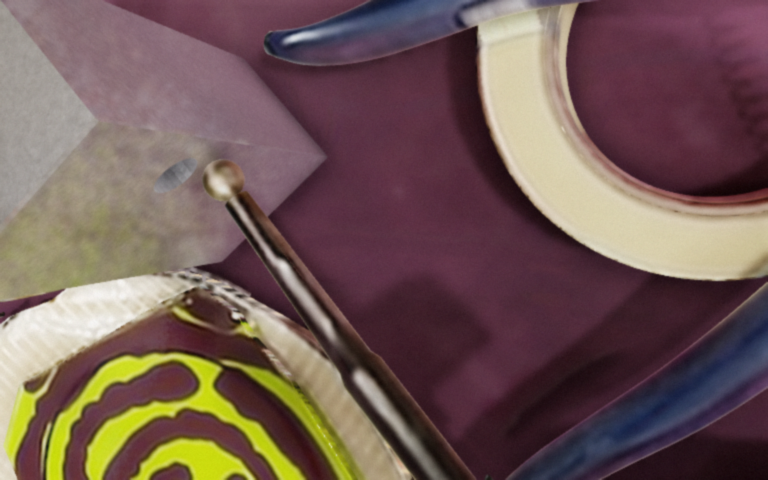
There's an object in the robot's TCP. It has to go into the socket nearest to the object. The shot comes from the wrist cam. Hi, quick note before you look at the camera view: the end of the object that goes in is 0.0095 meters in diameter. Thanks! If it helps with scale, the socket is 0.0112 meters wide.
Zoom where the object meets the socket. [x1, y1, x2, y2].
[120, 80, 340, 300]
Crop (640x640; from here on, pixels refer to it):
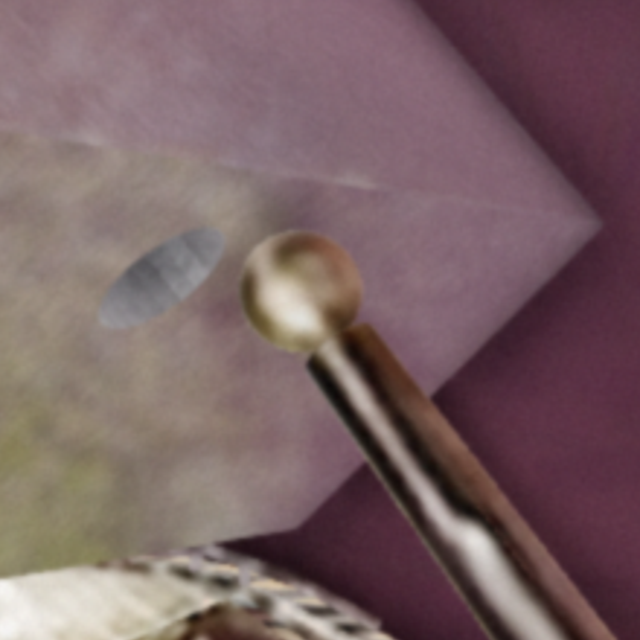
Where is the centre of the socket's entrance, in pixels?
(162, 278)
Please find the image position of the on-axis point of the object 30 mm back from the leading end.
(491, 545)
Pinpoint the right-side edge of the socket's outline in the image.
(223, 233)
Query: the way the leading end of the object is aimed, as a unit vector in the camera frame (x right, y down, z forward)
[-0.61, -0.79, 0.10]
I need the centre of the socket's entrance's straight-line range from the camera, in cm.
16.0 cm
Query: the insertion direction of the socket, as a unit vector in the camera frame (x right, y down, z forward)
[-0.64, -0.75, 0.14]
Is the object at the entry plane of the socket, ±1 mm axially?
yes
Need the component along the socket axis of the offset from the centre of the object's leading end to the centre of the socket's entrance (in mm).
0.1 mm
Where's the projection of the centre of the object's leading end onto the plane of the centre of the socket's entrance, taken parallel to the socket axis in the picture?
(264, 243)
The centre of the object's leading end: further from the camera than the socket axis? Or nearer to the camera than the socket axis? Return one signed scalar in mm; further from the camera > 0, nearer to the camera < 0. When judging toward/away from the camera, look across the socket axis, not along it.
+6.6
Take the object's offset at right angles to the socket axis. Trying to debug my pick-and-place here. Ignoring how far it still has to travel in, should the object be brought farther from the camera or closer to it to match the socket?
Closer
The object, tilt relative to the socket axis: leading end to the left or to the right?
right
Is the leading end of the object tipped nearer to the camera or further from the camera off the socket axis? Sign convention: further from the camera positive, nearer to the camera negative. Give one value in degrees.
-3
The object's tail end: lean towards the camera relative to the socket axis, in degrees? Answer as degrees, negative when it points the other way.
-3
